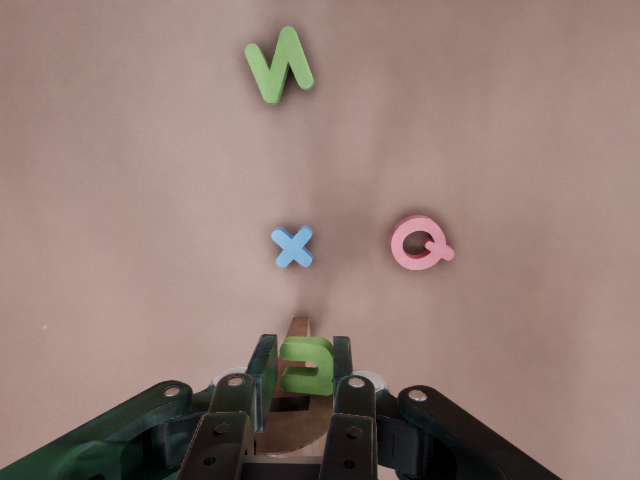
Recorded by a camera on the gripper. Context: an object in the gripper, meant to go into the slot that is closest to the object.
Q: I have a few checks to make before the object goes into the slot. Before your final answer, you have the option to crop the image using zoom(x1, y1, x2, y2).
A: zoom(240, 300, 420, 480)
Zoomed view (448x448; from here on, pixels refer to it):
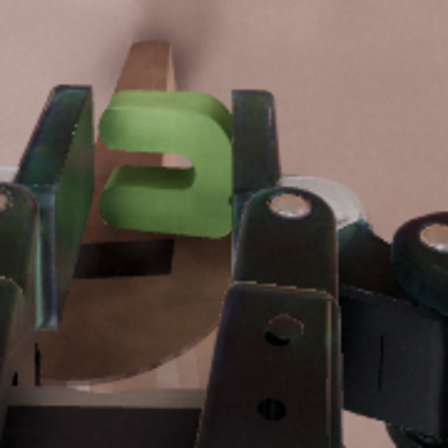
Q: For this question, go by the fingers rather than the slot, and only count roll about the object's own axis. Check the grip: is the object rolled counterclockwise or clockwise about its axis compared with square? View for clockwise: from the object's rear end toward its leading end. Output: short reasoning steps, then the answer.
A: Across its leading end, its midline runs from (115, 221) to (232, 226)
Square in the fingers, that would run from (114, 225) to (233, 222)
So it's rolled about 7° clockwise
So: Clockwise
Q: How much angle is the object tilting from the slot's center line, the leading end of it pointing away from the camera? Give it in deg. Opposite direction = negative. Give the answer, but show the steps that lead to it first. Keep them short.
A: If it were straight, the object would be seen about 52° from end-on
It's seen about 61° from end-on
Its rear end leans 61 - 52 = 9° away from the camera, so its leading end points towards the camera
So: -9
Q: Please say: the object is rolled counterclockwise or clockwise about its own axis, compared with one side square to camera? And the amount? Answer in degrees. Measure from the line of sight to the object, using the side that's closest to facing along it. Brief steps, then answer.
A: Across its leading end, its midline runs from (115, 221) to (232, 226)
Square to the camera, that would run from (114, 228) to (232, 220)
So it's rolled about 11° clockwise
So: 11 deg clockwise
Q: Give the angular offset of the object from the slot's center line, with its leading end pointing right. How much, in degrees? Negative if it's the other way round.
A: -5
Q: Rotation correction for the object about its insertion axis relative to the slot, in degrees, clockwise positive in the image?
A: -5
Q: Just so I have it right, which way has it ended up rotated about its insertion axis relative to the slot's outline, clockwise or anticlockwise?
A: Clockwise
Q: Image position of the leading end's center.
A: (173, 224)
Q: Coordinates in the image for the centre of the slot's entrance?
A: (103, 259)
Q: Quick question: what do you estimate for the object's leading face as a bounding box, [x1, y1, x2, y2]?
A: [110, 209, 235, 239]
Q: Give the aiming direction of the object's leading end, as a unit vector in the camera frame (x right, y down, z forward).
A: [0.04, 0.99, 0.12]
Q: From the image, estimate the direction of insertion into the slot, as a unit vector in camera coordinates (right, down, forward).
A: [0.10, 0.96, 0.27]
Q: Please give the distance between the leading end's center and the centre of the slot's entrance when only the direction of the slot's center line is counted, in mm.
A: 5.7
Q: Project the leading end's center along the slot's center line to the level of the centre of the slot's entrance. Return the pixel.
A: (177, 251)
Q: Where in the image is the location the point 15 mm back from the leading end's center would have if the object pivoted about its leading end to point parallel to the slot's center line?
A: (164, 151)
